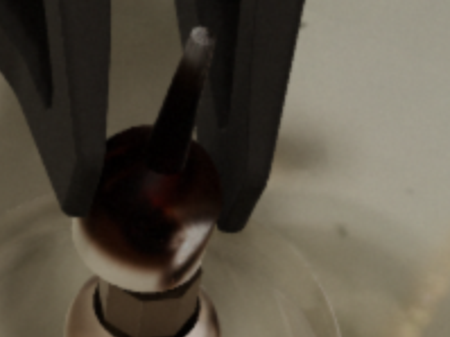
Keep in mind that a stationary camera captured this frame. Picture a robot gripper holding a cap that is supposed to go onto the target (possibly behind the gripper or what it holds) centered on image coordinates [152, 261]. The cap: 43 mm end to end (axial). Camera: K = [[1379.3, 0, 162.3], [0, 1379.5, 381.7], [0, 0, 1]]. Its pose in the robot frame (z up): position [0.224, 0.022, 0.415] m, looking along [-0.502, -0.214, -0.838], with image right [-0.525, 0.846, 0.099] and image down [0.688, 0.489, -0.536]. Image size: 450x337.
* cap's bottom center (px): (136, 243)
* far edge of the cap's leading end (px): (143, 193)
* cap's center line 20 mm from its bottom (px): (165, 154)
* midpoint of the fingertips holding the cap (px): (164, 203)
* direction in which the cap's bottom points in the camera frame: [-0.22, 0.54, 0.81]
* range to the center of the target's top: 21.5 cm
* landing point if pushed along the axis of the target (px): (134, 260)
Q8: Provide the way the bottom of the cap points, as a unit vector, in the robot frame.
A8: [0.08, -0.09, -0.99]
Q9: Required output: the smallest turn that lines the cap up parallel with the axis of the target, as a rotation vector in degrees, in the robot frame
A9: [5, 5, 0]
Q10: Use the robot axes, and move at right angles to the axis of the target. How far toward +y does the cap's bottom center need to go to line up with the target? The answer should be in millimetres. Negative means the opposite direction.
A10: 2
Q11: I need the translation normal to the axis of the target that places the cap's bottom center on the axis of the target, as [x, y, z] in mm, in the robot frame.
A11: [-1.5, 2.4, 0.0]
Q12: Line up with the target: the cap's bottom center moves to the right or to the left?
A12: right
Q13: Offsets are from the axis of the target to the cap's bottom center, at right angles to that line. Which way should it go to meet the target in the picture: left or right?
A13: Right
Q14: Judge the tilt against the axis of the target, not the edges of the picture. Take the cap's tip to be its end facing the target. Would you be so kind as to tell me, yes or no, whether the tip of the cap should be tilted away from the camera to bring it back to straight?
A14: Yes
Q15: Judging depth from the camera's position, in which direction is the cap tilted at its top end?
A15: Away from the camera's position
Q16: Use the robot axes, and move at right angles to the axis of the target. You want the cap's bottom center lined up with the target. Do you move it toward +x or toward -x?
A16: -x
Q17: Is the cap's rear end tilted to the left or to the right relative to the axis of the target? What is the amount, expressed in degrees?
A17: 7 degrees right
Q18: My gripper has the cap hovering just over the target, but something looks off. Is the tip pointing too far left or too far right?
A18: Too far left.
